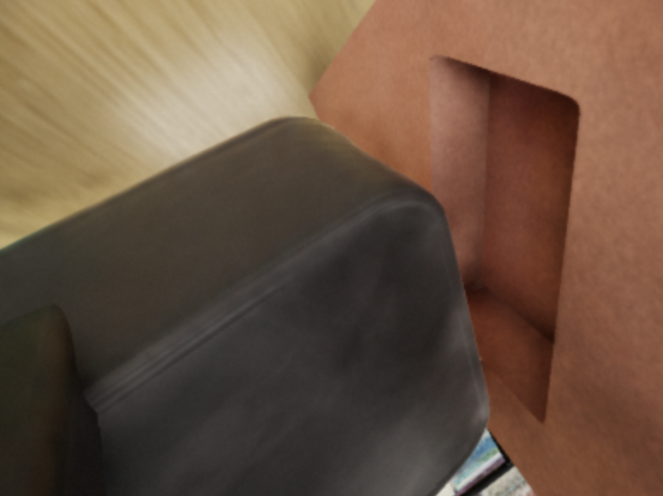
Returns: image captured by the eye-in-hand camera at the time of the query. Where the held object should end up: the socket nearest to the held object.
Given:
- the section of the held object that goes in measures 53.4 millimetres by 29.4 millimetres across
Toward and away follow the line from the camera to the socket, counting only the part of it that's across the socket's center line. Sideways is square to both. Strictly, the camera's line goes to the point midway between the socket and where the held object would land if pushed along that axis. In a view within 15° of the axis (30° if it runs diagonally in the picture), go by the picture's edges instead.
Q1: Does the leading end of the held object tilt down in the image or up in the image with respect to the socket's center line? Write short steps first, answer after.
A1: Leading end at [414, 266]
30 mm back along its center line: [223, 411]
If it were straight, that would be at [201, 352]
The difference has a component of 65.7 px down in the image
At about 8.9 px/mm, that's 65.7 / 8.9 = 7.4 mm
Its tail end leans asin(7.4 / 30) = 14° that way, so its leading end points up in the image
So: Up

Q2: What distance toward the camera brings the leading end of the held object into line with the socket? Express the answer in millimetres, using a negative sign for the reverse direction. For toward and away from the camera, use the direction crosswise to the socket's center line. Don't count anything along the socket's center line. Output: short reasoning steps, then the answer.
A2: Leading end at [414, 266], socket at [483, 235]
Gap along the axis ≈ 13.8 mm
Pushed straight in, it lands at [485, 238]
Its miss has a component of 0.6 px toward the camera
Scale that way ≈ 3.09 px/mm
Offset = 0.6 / 3.09 = 0.2 mm
So: -0.2
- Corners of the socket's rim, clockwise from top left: [429, 52], [590, 93], [542, 436], [432, 303]
